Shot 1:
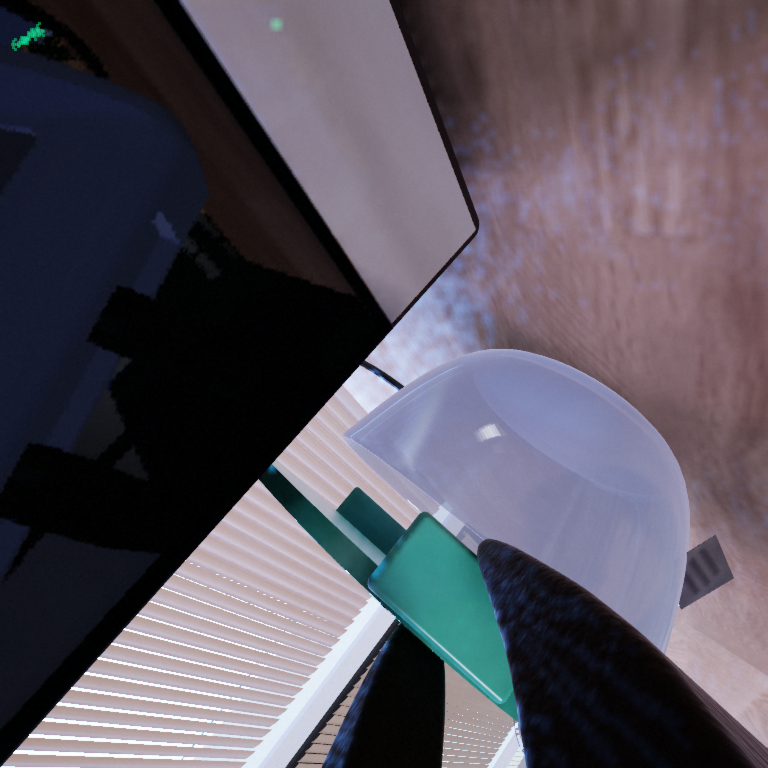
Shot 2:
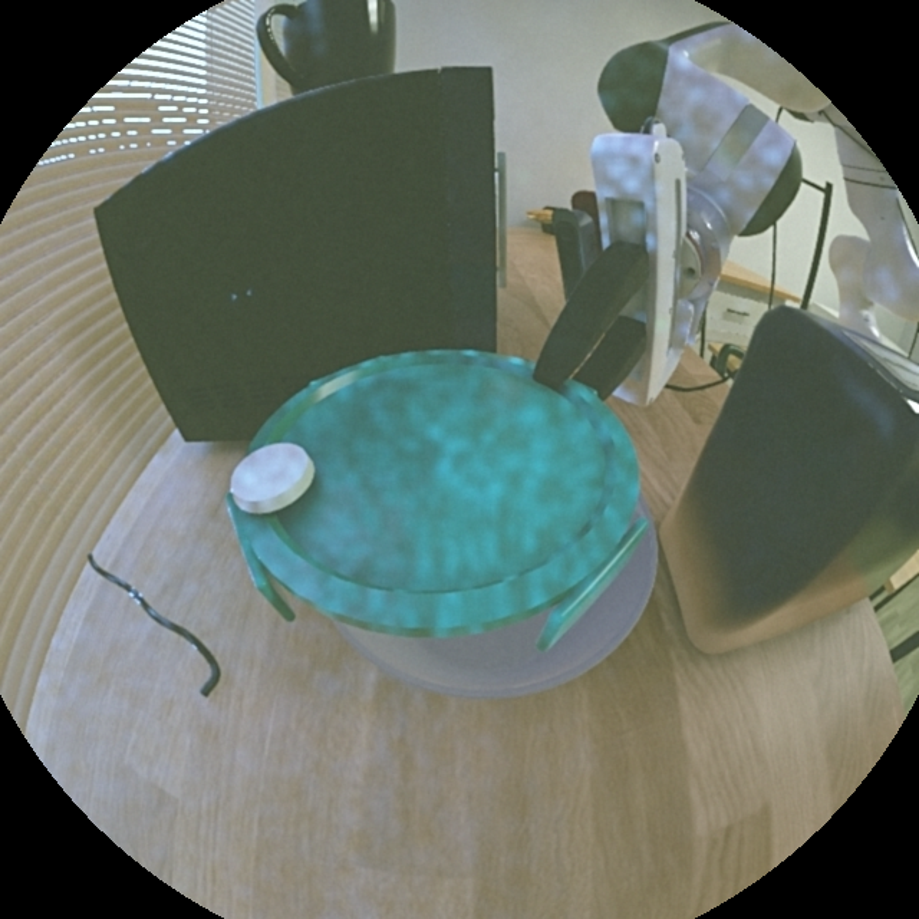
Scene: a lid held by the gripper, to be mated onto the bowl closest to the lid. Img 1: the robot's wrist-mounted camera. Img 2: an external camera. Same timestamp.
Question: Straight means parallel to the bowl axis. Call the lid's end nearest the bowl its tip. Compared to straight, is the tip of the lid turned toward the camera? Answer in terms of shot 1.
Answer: No
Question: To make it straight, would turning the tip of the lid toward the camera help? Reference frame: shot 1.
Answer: Yes
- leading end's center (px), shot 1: (416, 527)
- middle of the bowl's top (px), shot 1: (470, 547)
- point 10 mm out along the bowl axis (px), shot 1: (455, 568)
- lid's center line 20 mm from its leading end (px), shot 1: (385, 567)
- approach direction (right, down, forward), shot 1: [0.64, -0.74, 0.21]
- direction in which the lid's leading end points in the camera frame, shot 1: [0.65, -0.72, 0.26]
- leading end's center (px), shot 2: (437, 479)
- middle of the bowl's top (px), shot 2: (485, 513)
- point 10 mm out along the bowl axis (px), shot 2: (485, 496)
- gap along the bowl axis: 8 mm
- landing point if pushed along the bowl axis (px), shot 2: (439, 493)
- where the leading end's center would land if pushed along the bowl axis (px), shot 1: (428, 512)
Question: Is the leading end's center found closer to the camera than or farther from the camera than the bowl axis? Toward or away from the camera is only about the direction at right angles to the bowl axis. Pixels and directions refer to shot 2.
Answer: farther
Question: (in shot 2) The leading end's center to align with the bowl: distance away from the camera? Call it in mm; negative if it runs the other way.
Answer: -12
